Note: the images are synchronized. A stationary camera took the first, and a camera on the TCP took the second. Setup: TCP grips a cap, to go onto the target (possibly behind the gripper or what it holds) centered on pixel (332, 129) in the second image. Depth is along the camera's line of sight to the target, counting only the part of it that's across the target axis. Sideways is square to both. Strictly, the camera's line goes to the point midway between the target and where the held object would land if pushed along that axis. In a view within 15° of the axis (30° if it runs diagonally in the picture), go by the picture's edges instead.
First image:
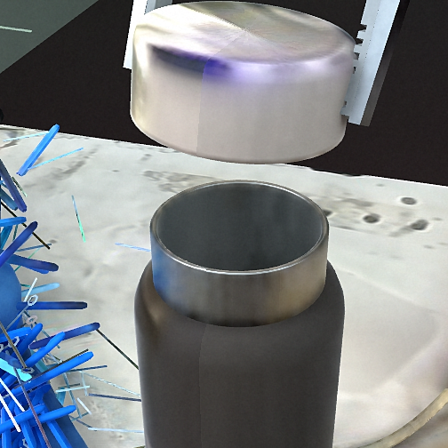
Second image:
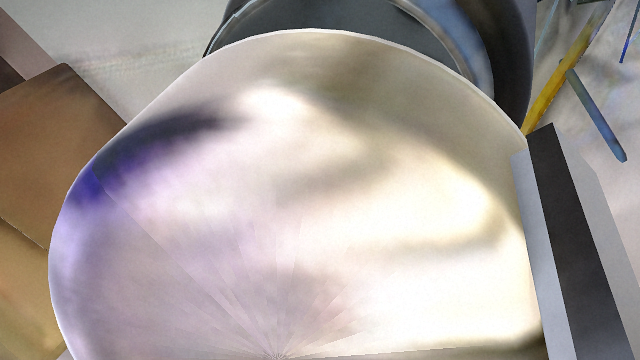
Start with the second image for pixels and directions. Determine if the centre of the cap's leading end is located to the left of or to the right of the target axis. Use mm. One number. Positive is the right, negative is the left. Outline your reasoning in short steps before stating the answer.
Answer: Leading end at [334, 237], target at [332, 129]
Gap along the axis ≈ 33.5 mm
Pushed straight on, it lands at [376, 153]
Its miss has a component of 49.6 px to the right
Scale that way ≈ 5.11 px/mm
Offset = 49.6 / 5.11 = 9.7 mm
Final answer: 9.7

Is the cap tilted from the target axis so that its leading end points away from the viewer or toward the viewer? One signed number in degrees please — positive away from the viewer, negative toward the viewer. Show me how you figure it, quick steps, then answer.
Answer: If it were straight, the cap would be seen about 33° from end-on
It's seen about 39° from end-on
Its tail end leans 39 - 33 = 6° away from the viewer, so its leading end points toward the viewer
Final answer: -6
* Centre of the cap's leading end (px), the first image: [237, 116]
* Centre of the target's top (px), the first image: [239, 221]
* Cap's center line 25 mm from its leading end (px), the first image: [246, 38]
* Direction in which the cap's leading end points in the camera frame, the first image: [-0.08, 0.84, 0.54]
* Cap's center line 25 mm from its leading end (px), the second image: [283, 346]
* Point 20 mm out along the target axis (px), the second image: [304, 171]
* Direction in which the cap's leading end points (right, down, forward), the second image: [0.28, -0.51, 0.82]
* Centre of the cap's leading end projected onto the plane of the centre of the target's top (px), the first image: [237, 206]
